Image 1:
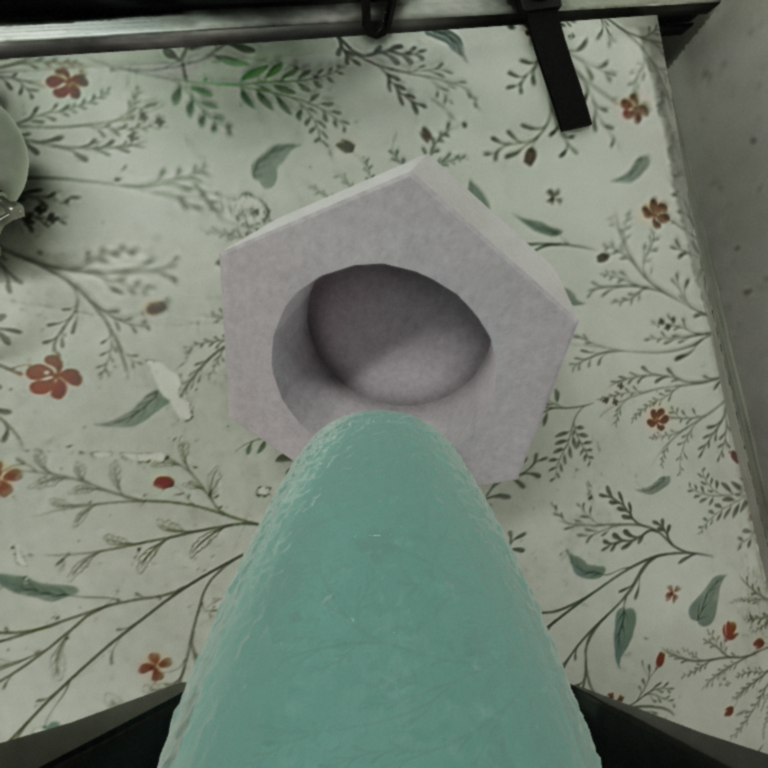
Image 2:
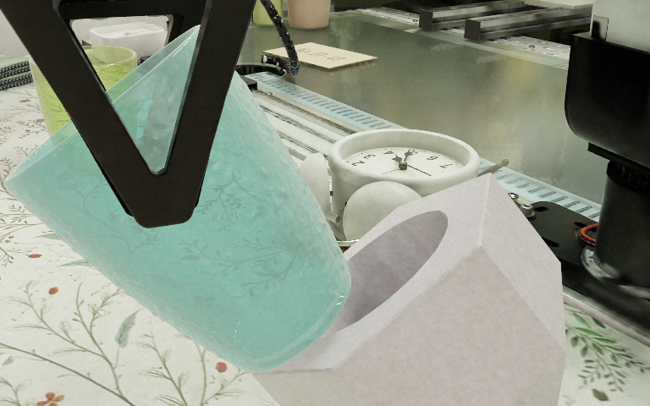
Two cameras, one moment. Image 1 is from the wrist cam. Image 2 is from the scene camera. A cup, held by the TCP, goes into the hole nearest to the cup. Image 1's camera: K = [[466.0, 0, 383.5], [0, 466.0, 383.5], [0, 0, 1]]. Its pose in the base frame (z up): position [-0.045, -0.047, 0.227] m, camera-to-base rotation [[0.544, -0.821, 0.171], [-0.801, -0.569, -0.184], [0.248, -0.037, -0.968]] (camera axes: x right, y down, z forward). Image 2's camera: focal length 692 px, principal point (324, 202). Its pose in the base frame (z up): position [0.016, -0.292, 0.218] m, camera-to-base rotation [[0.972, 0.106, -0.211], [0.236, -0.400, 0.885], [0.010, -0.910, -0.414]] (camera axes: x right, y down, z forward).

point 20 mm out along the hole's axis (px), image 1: (367, 412)
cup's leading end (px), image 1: (378, 473)
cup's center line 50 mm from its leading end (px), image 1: (378, 618)
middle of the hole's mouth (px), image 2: (371, 271)
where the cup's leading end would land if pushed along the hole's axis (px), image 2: (306, 332)

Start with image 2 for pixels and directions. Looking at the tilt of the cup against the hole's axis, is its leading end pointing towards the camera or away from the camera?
away

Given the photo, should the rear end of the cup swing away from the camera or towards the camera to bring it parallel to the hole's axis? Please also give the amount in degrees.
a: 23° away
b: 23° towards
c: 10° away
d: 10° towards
c
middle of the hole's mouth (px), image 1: (380, 376)
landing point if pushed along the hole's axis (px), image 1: (382, 458)
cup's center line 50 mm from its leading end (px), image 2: (204, 215)

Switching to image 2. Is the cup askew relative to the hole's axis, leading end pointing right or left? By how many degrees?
left, 1°
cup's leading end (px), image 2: (293, 316)
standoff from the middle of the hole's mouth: 8 mm

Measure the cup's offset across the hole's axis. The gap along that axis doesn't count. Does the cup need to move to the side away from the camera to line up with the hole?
Yes

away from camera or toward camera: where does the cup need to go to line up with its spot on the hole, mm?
away from camera, 4 mm

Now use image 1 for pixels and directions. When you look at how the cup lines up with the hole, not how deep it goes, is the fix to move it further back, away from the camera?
No
